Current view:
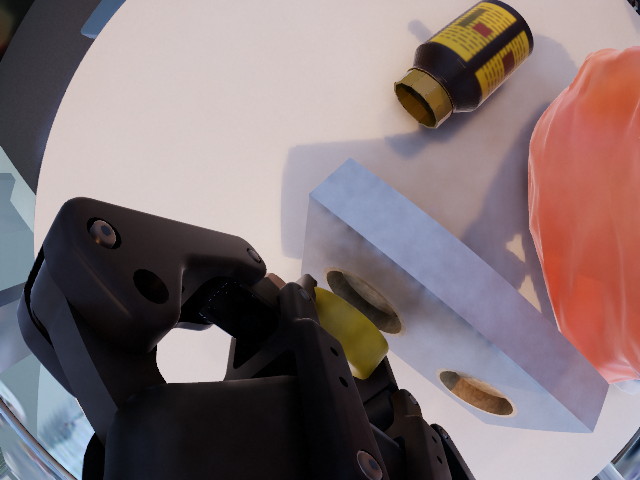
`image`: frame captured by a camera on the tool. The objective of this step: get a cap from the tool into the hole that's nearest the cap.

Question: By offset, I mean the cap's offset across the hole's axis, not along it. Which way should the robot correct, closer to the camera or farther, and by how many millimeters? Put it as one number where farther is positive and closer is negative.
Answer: +9.2 mm
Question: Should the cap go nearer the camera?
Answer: No
